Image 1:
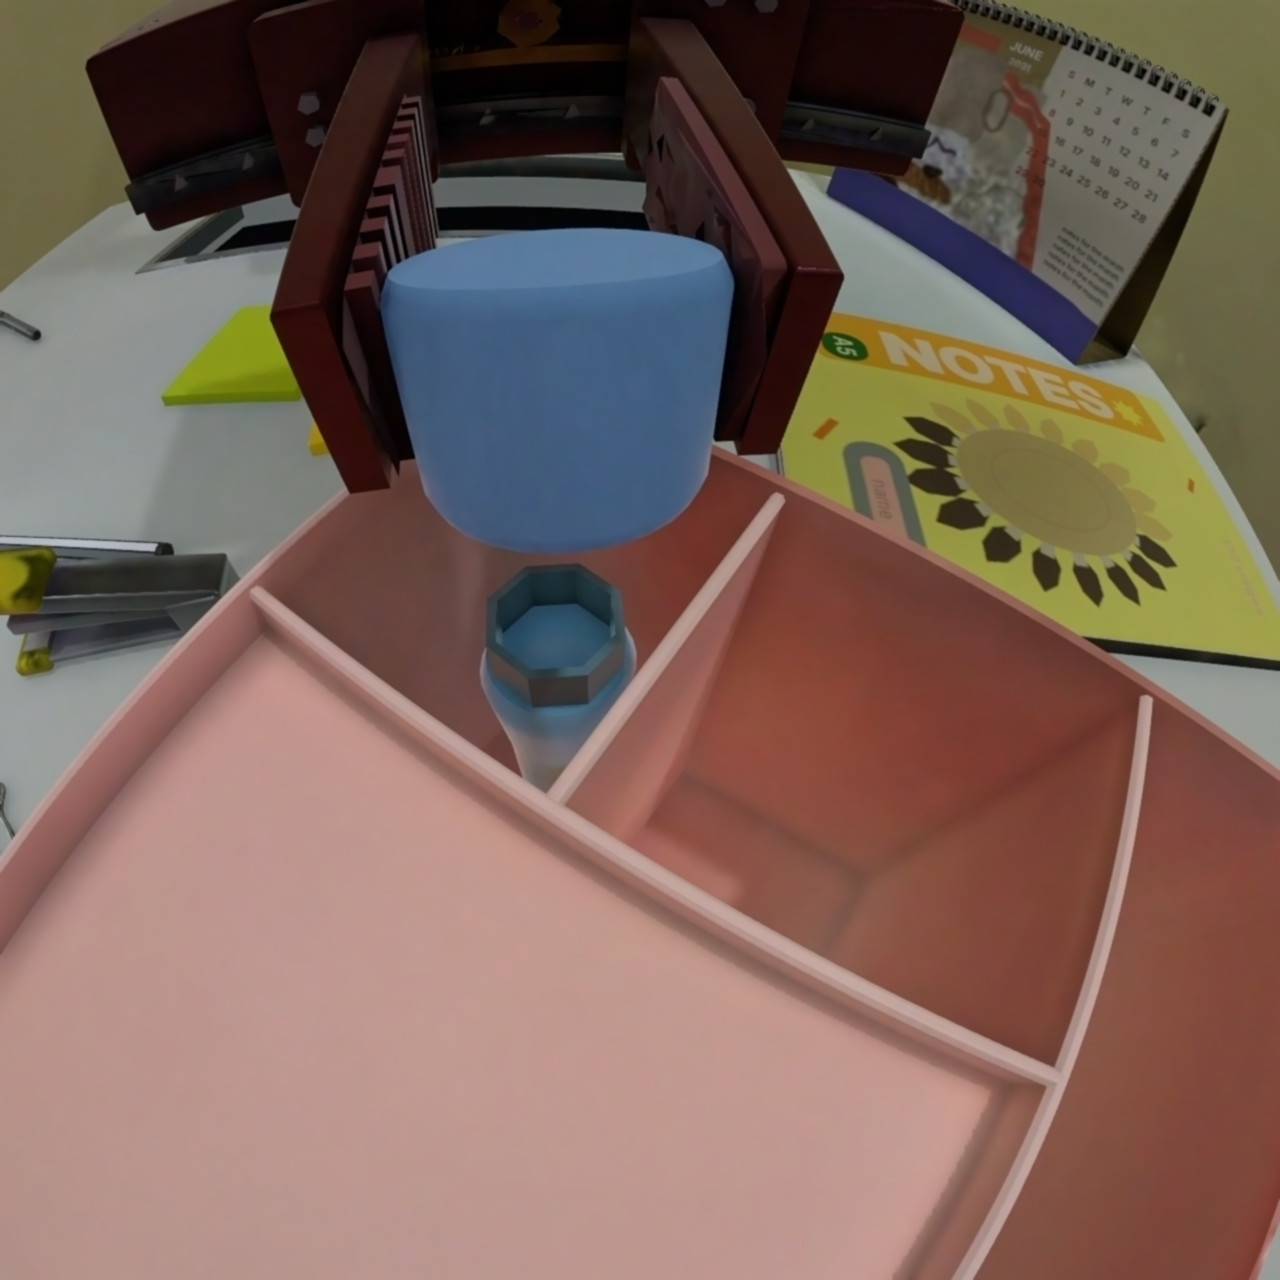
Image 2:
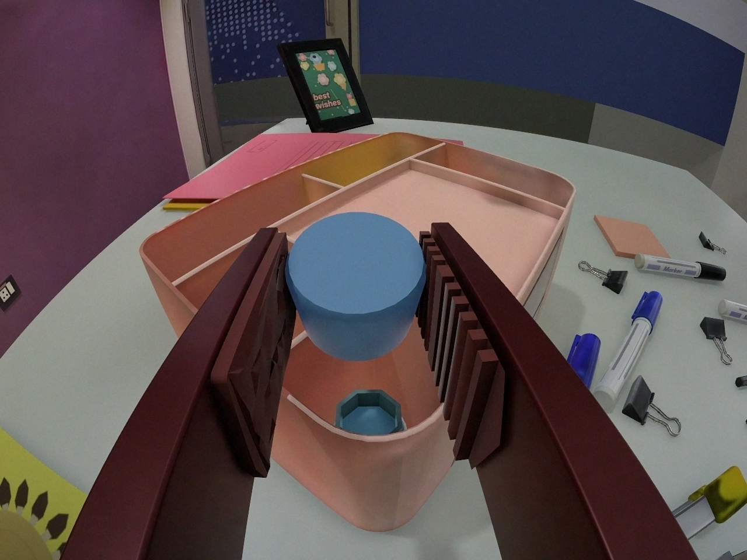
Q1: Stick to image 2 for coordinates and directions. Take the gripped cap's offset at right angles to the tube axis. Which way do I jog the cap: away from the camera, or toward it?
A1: toward
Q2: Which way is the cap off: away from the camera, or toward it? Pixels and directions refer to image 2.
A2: away
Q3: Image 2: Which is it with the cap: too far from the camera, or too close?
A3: Too far from the camera, 8.2 mm.
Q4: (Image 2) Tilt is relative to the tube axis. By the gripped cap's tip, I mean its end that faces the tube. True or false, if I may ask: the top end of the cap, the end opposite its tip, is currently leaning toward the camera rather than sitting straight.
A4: True
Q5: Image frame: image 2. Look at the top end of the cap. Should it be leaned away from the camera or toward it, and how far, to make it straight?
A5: Away from the camera, 13 degrees
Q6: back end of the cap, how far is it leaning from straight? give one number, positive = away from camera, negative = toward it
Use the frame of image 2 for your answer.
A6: -13°
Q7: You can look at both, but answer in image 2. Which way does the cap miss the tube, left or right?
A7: left
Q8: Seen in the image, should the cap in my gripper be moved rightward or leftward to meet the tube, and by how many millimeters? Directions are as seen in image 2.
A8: Rightward, 1.8 mm
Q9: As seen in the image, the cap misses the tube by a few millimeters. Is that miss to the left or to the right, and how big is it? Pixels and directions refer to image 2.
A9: To the left, 1.8 mm
